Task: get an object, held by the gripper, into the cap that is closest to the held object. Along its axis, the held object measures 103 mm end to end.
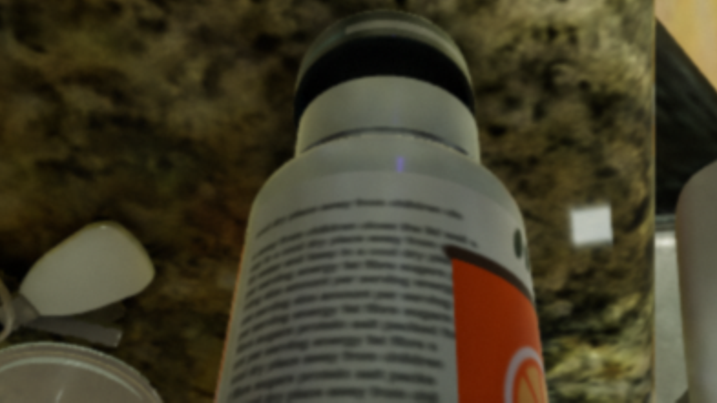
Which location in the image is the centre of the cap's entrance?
(383, 117)
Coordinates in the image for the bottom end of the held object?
(387, 138)
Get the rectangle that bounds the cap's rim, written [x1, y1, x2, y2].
[298, 41, 469, 185]
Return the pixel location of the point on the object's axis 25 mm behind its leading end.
(384, 244)
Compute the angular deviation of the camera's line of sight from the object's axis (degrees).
50
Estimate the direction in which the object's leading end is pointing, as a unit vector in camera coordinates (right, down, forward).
[0.07, -0.71, 0.70]
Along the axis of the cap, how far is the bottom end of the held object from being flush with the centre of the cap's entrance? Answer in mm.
8 mm
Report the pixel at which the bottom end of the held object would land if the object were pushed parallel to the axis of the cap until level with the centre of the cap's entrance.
(386, 116)
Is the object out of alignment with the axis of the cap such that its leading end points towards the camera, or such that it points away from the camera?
Towards
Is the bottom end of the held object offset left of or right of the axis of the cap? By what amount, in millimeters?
1 mm right
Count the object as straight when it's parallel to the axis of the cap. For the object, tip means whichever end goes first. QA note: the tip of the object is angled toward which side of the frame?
Right
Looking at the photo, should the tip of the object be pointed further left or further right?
It should be pointed further left.
